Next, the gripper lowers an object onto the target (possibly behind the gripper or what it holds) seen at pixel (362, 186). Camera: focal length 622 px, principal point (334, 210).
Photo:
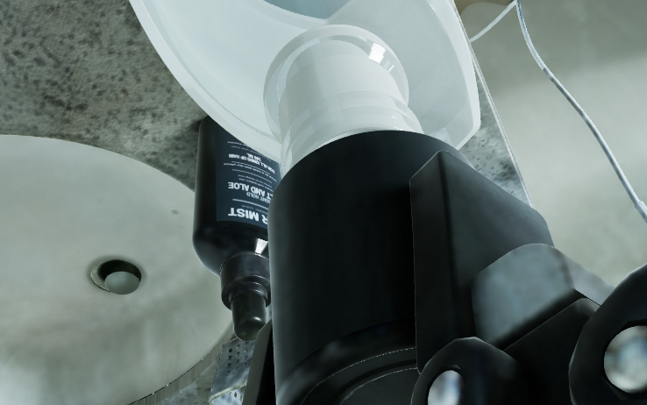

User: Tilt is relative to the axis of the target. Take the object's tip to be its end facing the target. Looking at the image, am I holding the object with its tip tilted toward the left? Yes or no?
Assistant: No
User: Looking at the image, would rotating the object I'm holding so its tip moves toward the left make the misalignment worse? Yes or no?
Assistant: No
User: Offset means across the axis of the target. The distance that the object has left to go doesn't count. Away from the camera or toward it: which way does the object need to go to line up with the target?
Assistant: away
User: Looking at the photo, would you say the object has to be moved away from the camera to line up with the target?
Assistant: Yes
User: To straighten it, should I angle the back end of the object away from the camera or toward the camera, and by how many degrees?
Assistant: Toward the camera, 4 degrees
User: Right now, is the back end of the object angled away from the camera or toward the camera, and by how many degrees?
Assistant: Away from the camera, 4 degrees
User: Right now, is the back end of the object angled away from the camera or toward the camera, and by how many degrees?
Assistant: Away from the camera, 4 degrees
